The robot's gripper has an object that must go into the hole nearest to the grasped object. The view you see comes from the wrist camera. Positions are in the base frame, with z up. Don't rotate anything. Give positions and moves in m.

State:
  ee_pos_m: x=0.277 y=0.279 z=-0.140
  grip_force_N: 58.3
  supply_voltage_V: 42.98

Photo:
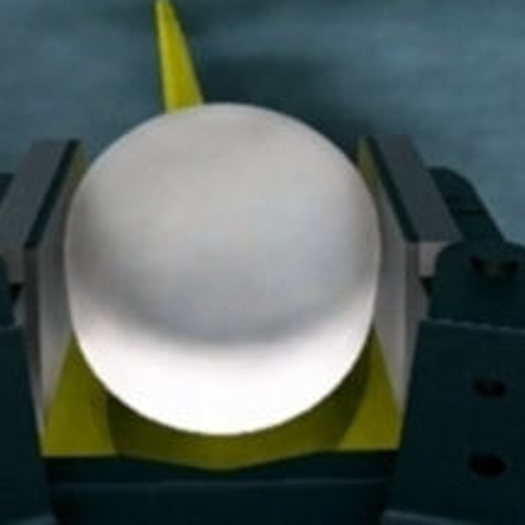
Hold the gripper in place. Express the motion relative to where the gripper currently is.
x=0.000 y=0.000 z=0.000
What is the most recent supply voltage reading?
42.98 V
